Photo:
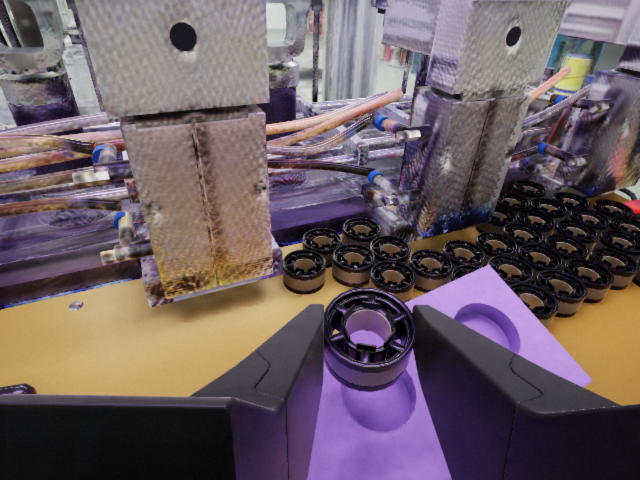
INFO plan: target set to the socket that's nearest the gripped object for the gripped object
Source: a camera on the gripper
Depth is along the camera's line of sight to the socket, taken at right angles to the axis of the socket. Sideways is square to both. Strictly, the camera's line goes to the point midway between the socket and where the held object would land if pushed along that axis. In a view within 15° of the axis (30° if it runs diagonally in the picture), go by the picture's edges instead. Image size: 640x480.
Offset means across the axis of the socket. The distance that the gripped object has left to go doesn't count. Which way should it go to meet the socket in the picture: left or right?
Right

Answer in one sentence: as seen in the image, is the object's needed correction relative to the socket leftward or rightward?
Its needed correction is rightward.

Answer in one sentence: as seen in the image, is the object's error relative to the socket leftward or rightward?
Its error is leftward.

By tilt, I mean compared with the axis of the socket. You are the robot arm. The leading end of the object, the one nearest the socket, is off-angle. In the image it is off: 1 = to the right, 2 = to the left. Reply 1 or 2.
1

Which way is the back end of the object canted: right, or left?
It's canted left.

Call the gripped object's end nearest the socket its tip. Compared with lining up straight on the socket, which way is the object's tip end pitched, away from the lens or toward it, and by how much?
Toward the lens, 3.6°

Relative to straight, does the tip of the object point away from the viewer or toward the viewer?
toward

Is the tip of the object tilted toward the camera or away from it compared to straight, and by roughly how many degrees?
Toward the camera, 3.6°
